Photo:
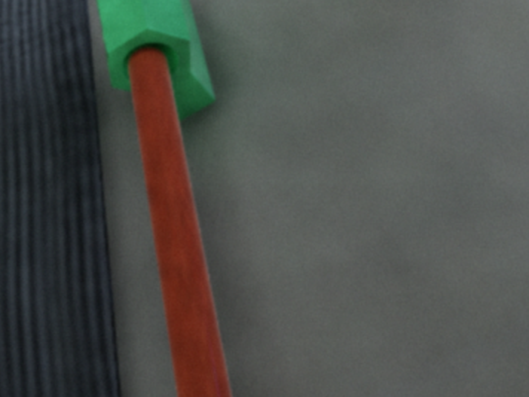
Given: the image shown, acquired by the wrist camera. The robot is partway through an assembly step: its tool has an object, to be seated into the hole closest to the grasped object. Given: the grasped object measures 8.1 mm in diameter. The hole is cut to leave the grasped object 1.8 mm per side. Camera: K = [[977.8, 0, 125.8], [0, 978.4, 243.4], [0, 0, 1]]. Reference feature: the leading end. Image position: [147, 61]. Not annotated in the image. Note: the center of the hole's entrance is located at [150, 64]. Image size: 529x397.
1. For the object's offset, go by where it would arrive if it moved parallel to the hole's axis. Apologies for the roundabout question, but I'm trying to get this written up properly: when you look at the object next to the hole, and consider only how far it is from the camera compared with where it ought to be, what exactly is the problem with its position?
It's too close to the camera
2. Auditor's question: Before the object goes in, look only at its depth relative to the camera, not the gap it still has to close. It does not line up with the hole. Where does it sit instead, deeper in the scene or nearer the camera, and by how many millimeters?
Nearer the camera, 1.9 mm
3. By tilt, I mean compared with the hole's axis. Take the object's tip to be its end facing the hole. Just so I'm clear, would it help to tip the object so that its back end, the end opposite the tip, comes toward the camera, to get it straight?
No
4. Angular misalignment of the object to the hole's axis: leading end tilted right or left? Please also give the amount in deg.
1.4 deg right
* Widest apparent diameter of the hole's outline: 57 px
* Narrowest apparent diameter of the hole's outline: 41 px
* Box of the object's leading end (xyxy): [127, 45, 166, 77]
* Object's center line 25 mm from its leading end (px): [161, 145]
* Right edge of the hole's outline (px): [178, 58]
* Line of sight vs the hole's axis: 43.9 deg
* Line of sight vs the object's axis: 38.6 deg
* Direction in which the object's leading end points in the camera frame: [-0.09, -0.75, 0.66]
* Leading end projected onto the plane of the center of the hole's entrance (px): [146, 58]
